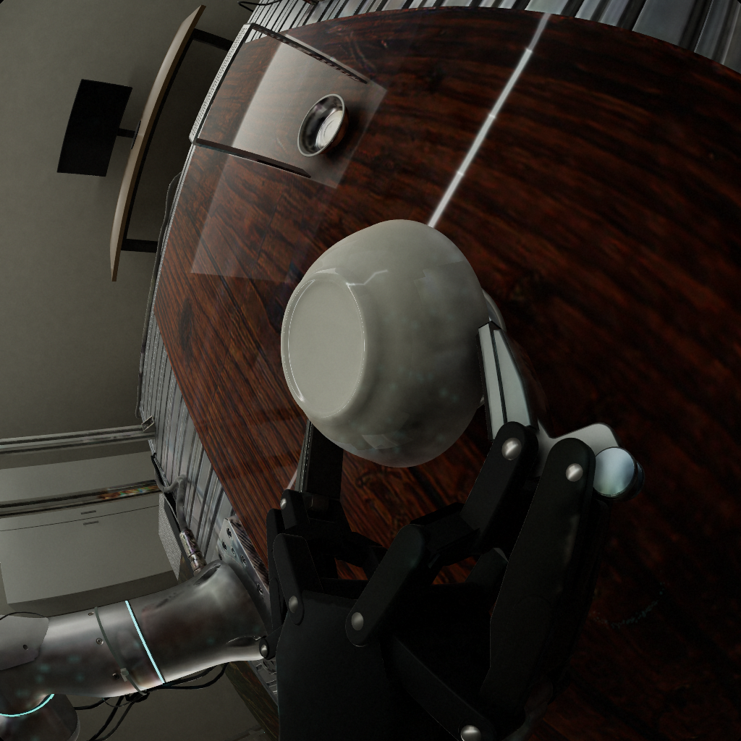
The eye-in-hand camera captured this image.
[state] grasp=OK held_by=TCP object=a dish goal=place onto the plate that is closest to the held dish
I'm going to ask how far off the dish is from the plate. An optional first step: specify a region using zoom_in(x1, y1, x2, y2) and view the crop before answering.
zoom_in(280, 170, 630, 520)
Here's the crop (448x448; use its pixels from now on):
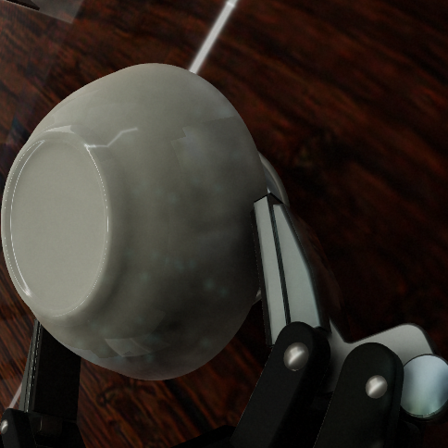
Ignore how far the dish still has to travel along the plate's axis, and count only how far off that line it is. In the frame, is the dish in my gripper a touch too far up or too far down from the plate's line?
up
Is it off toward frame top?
Yes
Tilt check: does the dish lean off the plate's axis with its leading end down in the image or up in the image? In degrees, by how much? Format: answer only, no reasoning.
1° up
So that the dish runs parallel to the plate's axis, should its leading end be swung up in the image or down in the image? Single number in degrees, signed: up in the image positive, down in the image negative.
-1
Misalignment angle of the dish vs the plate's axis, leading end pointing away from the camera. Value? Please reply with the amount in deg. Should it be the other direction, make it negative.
-2
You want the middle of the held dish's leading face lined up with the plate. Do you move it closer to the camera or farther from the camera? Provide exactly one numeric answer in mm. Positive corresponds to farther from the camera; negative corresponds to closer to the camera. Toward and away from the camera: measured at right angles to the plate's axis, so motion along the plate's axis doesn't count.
5.4
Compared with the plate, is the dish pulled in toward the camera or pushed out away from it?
Pulled in
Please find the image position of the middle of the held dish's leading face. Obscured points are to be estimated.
[130, 222]
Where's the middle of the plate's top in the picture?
[205, 226]
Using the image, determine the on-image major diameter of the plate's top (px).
184
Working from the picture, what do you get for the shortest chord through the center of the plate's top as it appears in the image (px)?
155
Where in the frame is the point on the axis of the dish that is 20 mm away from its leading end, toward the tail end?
[82, 223]
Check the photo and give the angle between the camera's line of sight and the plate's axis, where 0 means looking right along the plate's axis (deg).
32
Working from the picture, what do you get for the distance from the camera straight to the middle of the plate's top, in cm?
19.1 cm
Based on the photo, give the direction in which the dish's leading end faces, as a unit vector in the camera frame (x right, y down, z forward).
[0.72, -0.06, 0.69]
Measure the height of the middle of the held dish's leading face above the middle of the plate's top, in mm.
52.9
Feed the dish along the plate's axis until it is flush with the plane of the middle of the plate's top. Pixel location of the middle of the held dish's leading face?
[216, 223]
